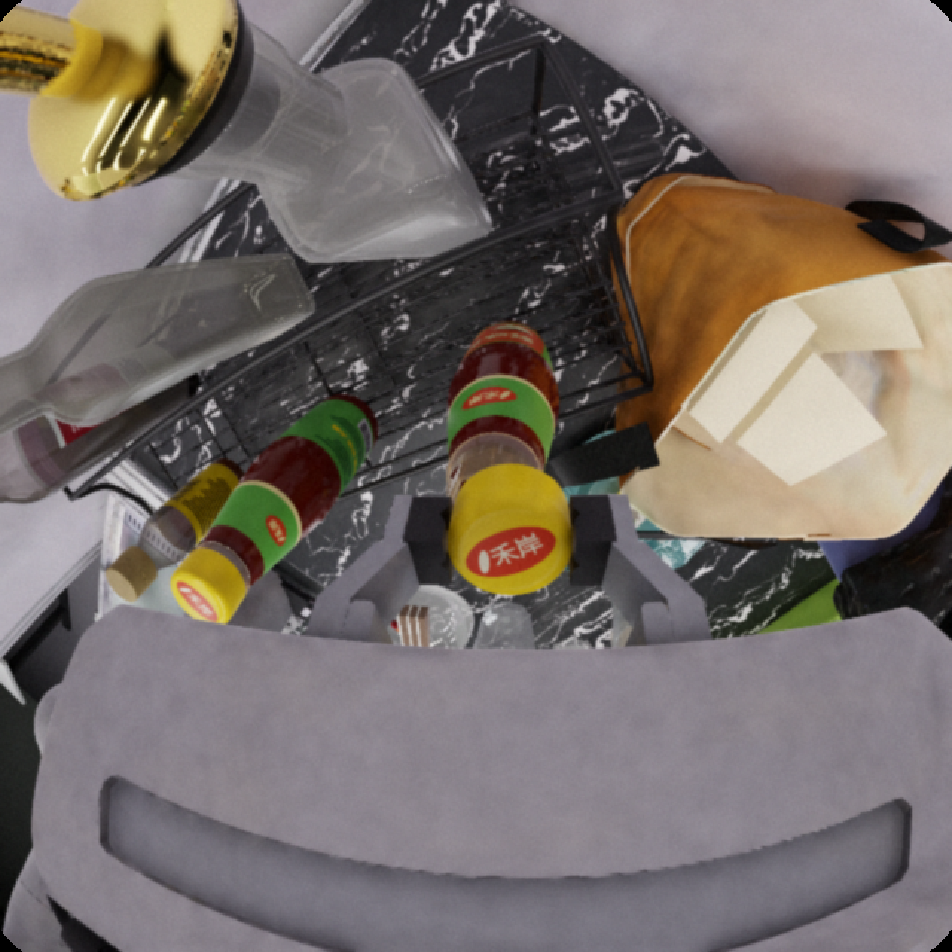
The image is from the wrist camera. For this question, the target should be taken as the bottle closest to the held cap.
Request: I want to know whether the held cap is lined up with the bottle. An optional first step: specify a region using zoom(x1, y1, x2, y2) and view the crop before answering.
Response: zoom(340, 360, 600, 620)
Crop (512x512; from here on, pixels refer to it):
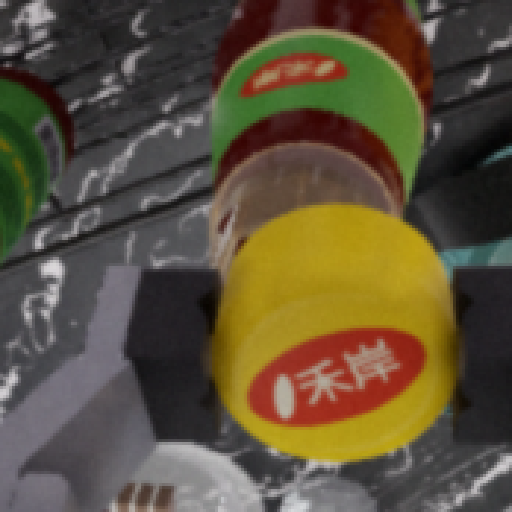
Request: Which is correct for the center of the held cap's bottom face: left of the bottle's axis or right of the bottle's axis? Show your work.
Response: Leading end at [337, 303], bottle at [296, 293]
Gap along the axis ≈ 2.7 mm
Pushed straight on, it lands at [337, 292]
Its miss has a component of 40.7 px right
Scale that way ≈ 7.17 px/mm
Offset = 40.7 / 7.17 = 5.7 mm
Final answer: right
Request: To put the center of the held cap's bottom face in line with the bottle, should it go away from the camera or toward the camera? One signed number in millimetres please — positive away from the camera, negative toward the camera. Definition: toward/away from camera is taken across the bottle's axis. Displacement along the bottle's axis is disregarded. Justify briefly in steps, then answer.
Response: Leading end at [337, 303], bottle at [296, 293]
Gap along the axis ≈ 2.7 mm
Pushed straight on, it lands at [337, 292]
Its miss has a component of 3.8 px toward the camera
Scale that way ≈ 6.06 px/mm
Offset = 3.8 / 6.06 = 0.6 mm
Final answer: +0.6
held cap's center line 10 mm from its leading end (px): [335, 345]
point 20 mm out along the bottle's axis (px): [286, 378]
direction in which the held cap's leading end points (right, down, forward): [0.08, -0.47, 0.88]
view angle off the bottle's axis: 32°
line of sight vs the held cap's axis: 33°
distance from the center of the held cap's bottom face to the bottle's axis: 5.7 mm
